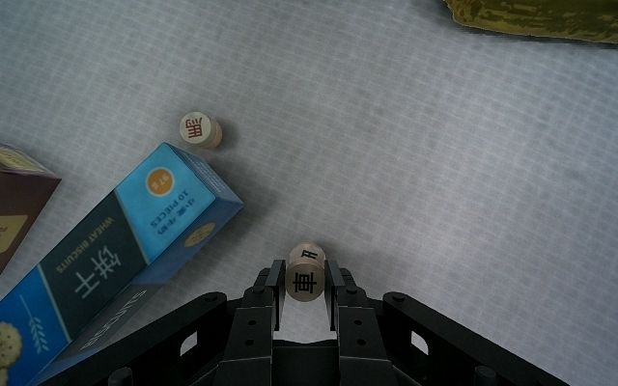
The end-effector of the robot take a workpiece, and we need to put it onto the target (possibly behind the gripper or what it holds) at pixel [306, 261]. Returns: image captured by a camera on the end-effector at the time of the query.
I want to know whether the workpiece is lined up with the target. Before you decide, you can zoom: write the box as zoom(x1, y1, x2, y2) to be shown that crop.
zoom(240, 220, 340, 320)
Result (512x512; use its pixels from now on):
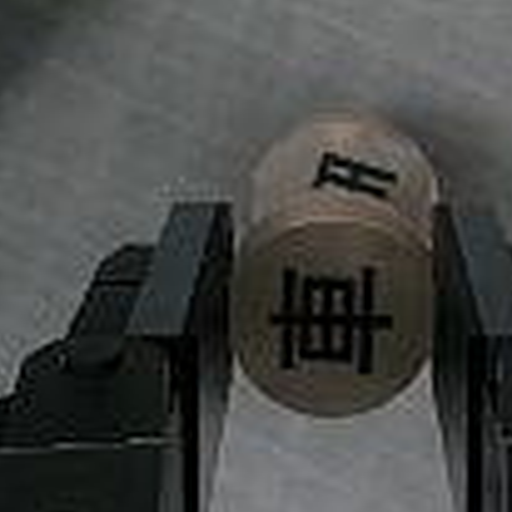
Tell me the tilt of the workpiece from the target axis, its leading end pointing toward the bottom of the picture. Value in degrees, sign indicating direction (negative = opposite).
-9
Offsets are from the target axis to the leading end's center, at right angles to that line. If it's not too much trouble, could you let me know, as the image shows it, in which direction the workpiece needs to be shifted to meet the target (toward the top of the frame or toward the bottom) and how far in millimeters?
Toward the top of the frame, 5.6 mm
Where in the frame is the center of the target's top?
[341, 212]
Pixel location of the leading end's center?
[332, 282]
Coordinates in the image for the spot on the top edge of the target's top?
[341, 119]
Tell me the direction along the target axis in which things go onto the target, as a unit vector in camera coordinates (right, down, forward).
[0.05, 0.06, 1.00]
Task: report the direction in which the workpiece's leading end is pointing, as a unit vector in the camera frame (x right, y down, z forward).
[-0.01, -0.09, 1.00]
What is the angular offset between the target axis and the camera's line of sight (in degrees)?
12°
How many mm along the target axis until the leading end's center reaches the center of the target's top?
Unclear when looking along the axis: about 0 to 18 mm. A look from the side would help.
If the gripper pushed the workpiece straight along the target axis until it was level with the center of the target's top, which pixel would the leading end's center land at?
[339, 254]
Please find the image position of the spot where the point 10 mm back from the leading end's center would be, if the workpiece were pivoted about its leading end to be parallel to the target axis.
[326, 305]
